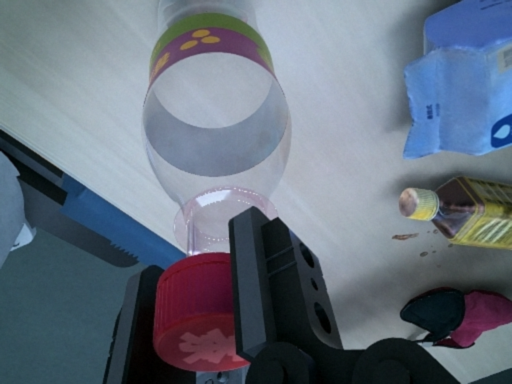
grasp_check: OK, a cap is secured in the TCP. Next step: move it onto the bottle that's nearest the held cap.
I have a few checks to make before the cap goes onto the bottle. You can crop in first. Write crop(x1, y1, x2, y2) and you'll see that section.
crop(60, 134, 310, 384)
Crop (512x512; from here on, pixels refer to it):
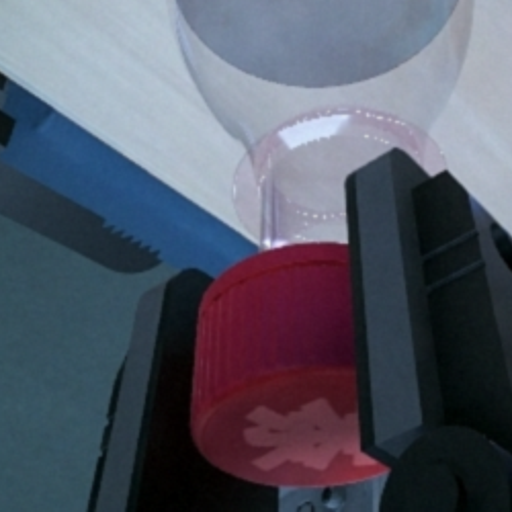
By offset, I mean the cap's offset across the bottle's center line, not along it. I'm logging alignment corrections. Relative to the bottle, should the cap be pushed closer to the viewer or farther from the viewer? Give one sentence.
It should be pushed farther from the viewer.
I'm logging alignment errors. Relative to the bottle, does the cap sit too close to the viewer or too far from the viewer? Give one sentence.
It sits too close to the viewer.
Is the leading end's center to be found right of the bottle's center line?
no
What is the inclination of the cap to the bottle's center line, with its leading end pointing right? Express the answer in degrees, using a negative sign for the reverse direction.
1
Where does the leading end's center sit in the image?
[316, 314]
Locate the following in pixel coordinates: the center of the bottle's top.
[350, 272]
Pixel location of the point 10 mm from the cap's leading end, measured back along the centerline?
[318, 385]
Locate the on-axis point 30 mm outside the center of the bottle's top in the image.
[370, 488]
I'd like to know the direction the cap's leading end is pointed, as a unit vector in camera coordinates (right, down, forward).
[-0.10, -0.67, 0.74]
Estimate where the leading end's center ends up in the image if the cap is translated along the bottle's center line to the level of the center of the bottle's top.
[313, 262]
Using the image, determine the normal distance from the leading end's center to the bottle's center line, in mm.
5.6
